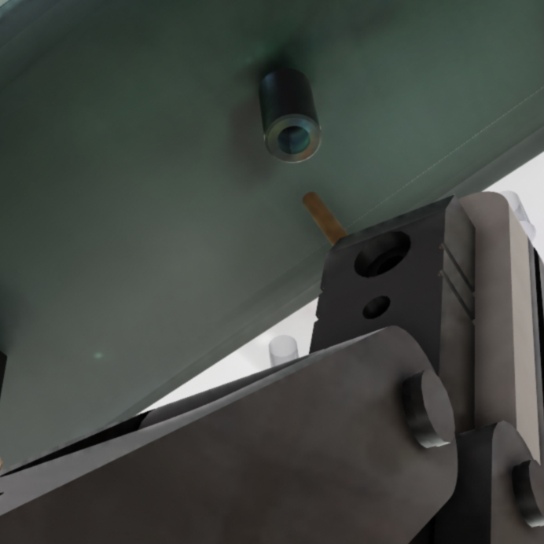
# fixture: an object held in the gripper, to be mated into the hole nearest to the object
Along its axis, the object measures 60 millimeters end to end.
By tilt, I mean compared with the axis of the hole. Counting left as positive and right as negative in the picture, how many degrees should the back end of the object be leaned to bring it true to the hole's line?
12°

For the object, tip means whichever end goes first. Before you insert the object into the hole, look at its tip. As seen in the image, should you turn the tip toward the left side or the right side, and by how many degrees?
The right side, 12 degrees

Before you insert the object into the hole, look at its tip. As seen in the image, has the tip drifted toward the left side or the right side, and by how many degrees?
The left side, 12 degrees

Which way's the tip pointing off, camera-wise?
Away from the camera.

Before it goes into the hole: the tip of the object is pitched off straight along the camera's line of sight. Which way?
Away from the lens

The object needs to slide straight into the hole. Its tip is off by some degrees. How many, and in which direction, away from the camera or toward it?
8 degrees, away from the camera.

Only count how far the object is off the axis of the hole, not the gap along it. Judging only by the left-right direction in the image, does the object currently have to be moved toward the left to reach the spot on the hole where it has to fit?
Yes

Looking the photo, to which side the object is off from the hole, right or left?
Right

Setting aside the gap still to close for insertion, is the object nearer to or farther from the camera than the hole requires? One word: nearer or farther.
farther

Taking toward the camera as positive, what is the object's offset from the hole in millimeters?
-7.4 mm
